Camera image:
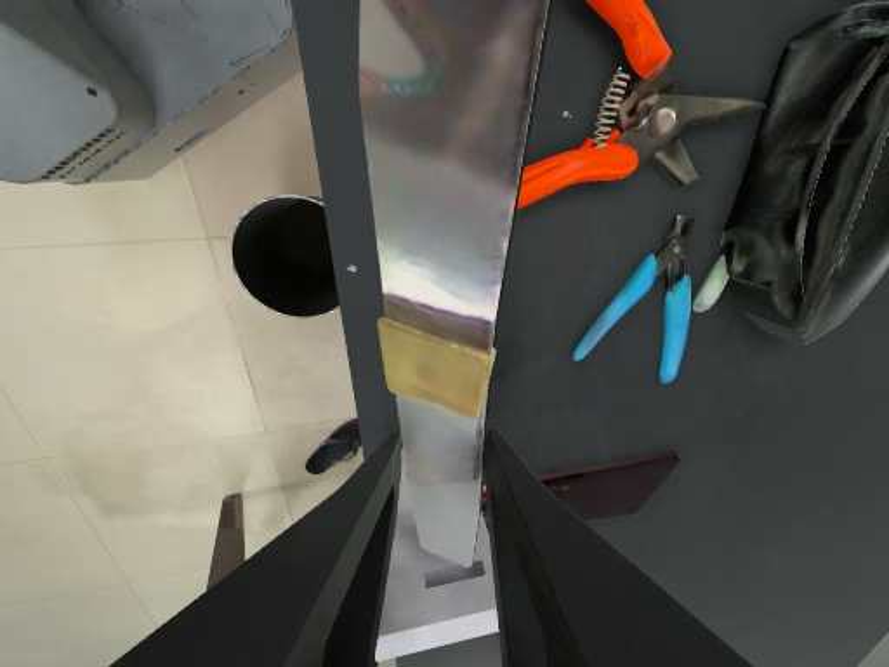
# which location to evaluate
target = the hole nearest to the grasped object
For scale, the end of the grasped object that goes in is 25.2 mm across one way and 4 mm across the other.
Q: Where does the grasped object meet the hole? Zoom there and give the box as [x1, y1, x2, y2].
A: [310, 360, 580, 630]
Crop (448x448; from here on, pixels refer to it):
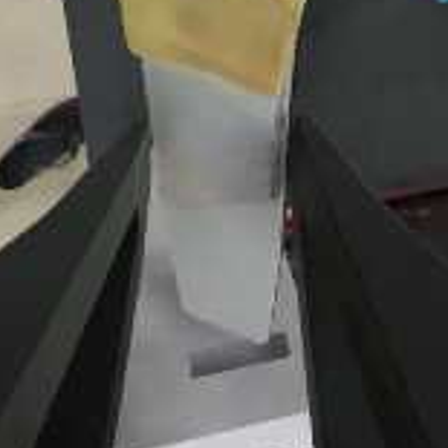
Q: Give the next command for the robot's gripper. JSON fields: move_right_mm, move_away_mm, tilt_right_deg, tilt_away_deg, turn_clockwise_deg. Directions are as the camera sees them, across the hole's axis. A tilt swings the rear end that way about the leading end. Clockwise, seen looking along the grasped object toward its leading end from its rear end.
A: {"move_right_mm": 3.5, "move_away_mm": -0.1, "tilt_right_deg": -2, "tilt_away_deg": 14, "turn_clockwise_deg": -33}
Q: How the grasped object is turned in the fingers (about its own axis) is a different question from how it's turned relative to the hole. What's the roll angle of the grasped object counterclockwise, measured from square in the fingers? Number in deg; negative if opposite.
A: -21
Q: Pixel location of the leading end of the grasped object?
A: (224, 321)
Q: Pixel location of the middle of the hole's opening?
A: (239, 354)
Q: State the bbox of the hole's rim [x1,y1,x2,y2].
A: [188, 331, 291, 379]
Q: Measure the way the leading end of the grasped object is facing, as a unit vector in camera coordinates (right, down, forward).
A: [0.01, 0.77, 0.63]
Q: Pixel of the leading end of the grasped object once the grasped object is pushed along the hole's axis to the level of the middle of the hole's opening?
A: (227, 355)
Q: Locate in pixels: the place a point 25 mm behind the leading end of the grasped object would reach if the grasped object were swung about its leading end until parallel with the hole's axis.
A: (218, 259)
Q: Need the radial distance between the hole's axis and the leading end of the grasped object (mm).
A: 3.5 mm
